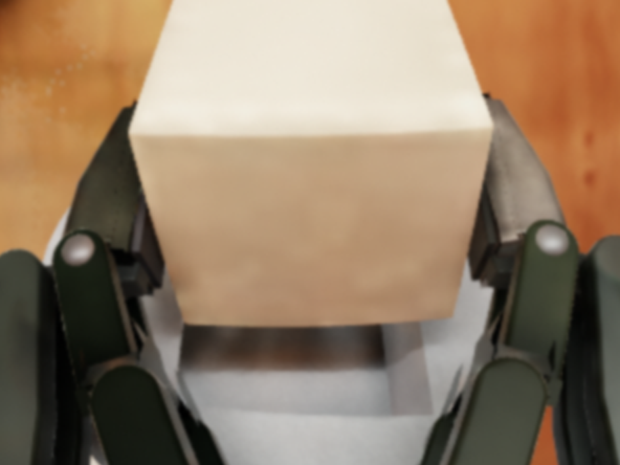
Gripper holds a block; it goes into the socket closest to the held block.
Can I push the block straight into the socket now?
Not yet. Swing the block's rear end 13 degrees right, pivoting on its leading end. Shift the block 0.0041 m right and 0.0122 m closer to the camera. Then guide it straight in.

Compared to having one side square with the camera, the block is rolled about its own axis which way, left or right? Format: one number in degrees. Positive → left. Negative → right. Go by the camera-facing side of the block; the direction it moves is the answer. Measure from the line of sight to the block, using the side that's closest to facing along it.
0
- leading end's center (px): [315, 220]
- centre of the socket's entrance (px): [304, 299]
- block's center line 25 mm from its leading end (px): [313, 149]
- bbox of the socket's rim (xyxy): [173, 189, 434, 415]
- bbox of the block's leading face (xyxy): [184, 132, 453, 325]
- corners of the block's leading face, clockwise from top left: [212, 136], [414, 132], [453, 318], [184, 325]
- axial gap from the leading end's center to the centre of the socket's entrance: 0.0185 m
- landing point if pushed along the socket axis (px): [302, 259]
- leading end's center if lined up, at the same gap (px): [318, 262]
